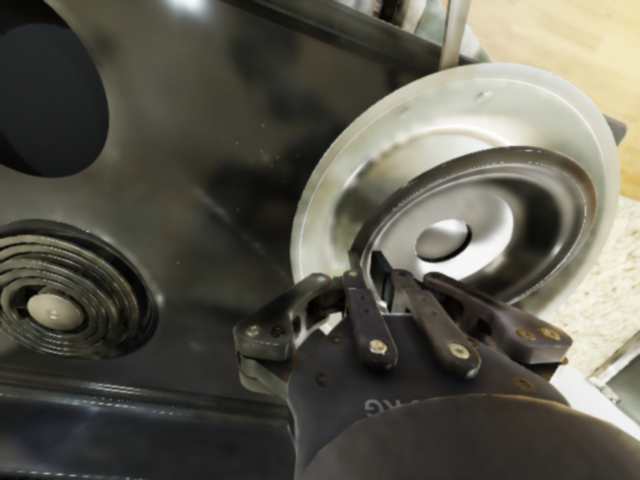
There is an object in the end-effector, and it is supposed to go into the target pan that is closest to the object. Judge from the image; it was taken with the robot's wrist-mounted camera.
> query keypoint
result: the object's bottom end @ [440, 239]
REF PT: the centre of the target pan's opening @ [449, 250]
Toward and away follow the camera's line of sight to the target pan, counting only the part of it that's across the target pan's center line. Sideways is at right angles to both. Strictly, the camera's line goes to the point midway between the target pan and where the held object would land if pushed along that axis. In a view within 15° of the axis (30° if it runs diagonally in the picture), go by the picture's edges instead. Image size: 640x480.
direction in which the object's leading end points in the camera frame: [-0.04, -0.59, 0.80]
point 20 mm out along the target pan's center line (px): [462, 259]
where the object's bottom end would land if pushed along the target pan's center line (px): [435, 236]
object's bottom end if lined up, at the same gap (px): [455, 254]
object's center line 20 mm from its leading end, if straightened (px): [453, 248]

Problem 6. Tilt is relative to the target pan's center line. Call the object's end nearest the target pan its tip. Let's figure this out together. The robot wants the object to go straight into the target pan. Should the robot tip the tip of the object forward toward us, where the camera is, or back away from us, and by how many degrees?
Back away from us, 8.1 degrees.

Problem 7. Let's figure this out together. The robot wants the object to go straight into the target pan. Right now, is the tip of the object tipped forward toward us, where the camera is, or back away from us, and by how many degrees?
Forward toward us, 8.1 degrees.

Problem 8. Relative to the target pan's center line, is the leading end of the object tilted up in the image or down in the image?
up

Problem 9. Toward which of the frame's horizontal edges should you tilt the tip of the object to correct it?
Toward the bottom edge

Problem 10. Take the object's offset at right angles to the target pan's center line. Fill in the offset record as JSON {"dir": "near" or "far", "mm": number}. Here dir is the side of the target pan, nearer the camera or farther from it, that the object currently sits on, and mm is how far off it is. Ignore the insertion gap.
{"dir": "near", "mm": 23.9}

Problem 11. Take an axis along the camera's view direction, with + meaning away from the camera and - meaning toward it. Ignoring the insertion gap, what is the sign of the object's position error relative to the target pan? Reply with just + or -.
-
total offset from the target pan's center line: 24.1 mm
